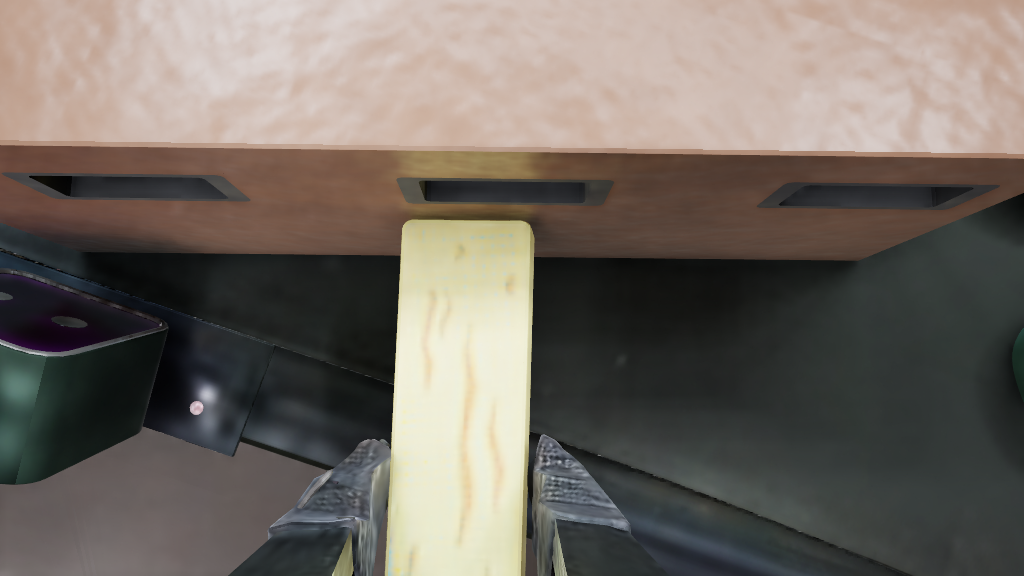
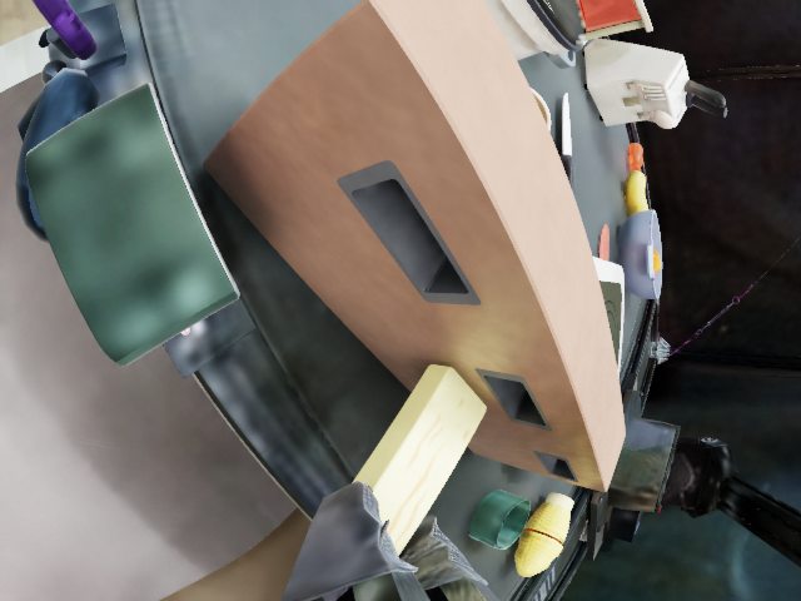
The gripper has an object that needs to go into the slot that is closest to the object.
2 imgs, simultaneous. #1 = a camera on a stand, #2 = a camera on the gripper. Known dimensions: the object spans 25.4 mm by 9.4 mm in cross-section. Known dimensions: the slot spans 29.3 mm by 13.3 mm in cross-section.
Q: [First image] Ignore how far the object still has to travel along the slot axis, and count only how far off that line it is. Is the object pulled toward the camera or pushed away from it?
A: pushed
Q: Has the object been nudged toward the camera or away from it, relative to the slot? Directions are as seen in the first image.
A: Away from it
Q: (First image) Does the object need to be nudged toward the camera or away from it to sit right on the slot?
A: Toward it
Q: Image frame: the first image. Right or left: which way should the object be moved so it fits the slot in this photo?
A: right
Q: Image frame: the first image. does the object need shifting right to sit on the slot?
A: yes
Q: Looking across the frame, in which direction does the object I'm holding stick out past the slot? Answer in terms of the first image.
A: To the left.
